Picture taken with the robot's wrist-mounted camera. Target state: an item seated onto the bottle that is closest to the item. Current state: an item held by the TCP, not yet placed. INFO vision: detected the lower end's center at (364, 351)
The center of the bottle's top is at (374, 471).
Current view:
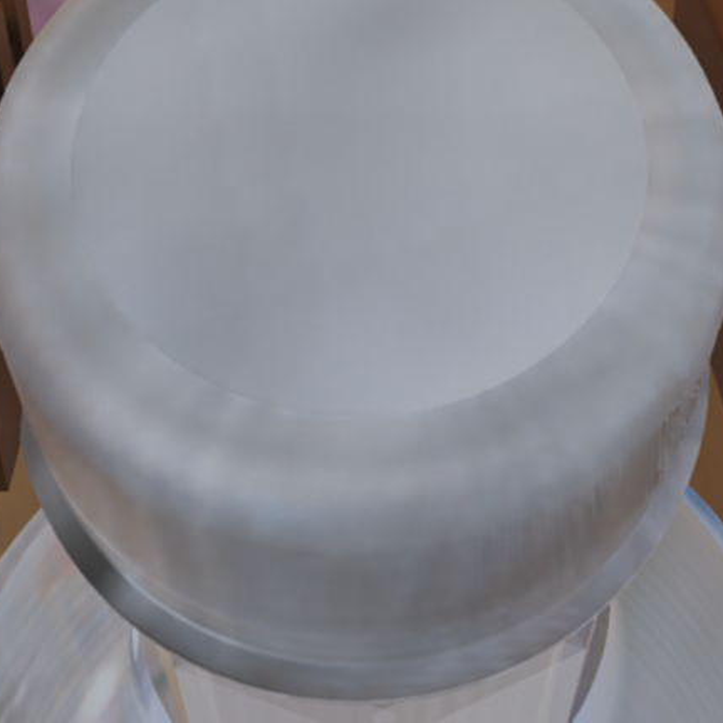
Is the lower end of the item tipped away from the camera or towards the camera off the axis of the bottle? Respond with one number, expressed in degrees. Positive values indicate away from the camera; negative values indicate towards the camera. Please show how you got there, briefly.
Lower end at (364, 351)
10 mm back along its center line: (362, 242)
If it were straight, that would be at (363, 215)
The difference has a component of 25.2 px towards the camera
At about 20.12 px/mm, that's 25.2 / 20.12 = 1.3 mm
Its tail end leans asin(1.3 / 10) = 7° that way, so its lower end points away from the camera
So: 7
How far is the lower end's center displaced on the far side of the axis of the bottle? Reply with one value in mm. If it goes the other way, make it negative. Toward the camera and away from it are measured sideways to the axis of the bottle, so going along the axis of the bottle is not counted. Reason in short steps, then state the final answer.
Lower end at (364, 351), bottle at (374, 471)
Gap along the axis ≈ 5.9 mm
Pushed straight on, it lands at (365, 419)
Its miss has a component of 52.8 px away from the camera
Scale that way ≈ 19.02 px/mm
Offset = 52.8 / 19.02 = 2.8 mm
So: 2.8
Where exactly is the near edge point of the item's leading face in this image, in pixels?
(367, 708)
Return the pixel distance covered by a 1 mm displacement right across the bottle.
21.4
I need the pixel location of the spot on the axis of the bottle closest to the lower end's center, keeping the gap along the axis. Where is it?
(373, 406)
